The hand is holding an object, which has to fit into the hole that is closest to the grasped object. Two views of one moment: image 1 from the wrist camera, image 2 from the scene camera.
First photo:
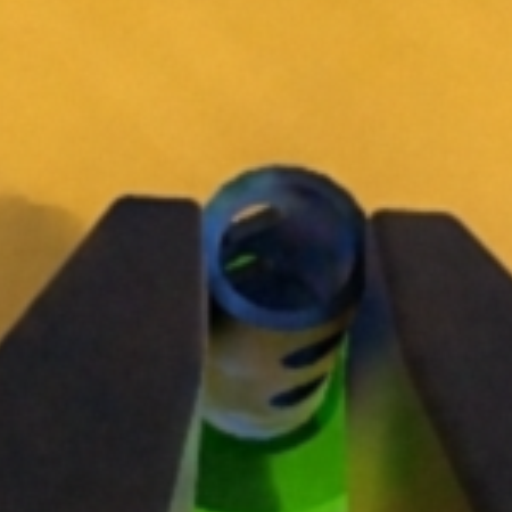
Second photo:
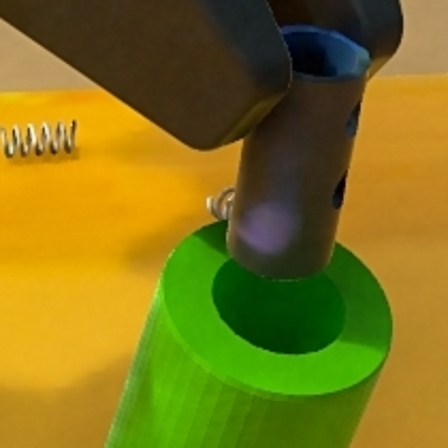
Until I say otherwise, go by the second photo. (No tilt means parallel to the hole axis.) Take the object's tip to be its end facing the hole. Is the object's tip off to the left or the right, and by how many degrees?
The right, 8°
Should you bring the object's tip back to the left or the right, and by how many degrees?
The left, 8°
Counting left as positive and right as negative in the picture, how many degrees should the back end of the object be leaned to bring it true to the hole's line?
-8°
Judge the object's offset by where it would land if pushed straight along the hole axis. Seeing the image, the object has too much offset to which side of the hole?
The left
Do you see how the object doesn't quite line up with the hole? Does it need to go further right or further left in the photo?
It needs to go further right.
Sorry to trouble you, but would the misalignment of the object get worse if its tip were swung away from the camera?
No
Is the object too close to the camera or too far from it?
Too far
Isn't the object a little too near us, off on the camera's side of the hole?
No
